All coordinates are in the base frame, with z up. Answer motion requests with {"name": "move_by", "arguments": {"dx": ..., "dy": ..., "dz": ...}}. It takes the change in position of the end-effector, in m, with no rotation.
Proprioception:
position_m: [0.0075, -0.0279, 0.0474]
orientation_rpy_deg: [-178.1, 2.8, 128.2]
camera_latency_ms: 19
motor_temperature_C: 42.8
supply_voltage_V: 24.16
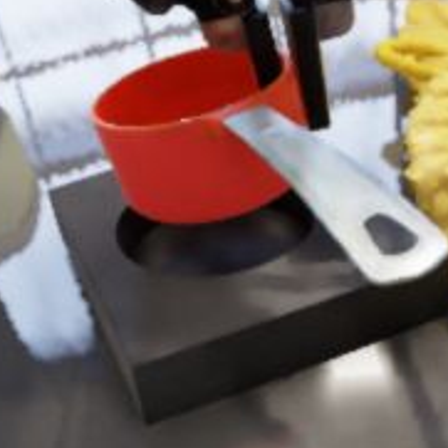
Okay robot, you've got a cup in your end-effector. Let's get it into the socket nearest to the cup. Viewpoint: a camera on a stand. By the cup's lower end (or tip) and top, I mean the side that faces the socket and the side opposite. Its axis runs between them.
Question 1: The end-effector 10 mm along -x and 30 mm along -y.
{"name": "move_by", "arguments": {"dx": -0.0100, "dy": -0.0300, "dz": 0.0000}}
